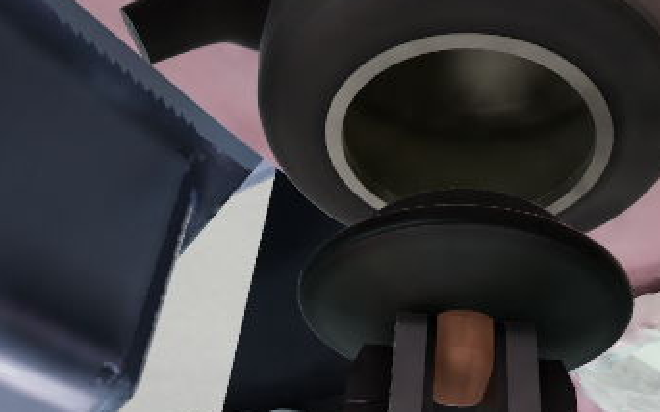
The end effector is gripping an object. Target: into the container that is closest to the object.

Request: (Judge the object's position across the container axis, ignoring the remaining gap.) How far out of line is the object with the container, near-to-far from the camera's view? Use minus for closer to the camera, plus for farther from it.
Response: +2.7 mm
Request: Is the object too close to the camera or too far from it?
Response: Too far
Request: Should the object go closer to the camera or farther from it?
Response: Closer
